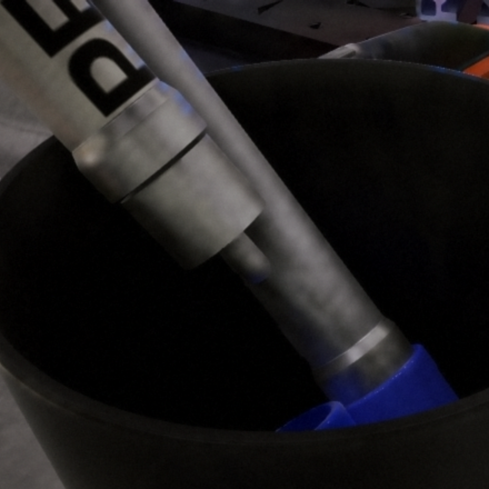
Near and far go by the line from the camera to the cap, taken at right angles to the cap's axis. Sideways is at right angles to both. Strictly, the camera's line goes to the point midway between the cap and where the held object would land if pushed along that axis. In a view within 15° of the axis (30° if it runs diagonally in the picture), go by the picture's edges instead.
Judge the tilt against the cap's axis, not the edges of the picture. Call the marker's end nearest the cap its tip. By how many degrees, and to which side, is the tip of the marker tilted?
8° to the right

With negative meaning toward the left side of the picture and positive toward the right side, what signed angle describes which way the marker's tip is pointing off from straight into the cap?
+8°

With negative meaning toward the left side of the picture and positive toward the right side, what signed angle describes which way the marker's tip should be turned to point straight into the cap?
-8°

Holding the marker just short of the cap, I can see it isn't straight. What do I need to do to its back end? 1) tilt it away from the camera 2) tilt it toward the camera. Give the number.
1

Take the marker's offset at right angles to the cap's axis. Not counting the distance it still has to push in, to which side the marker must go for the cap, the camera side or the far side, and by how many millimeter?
To the far side, 5.3 mm.

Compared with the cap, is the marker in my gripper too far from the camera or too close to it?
It's too close to the camera.

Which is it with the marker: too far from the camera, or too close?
Too close to the camera, 5.3 mm.

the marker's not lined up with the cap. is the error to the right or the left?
to the right
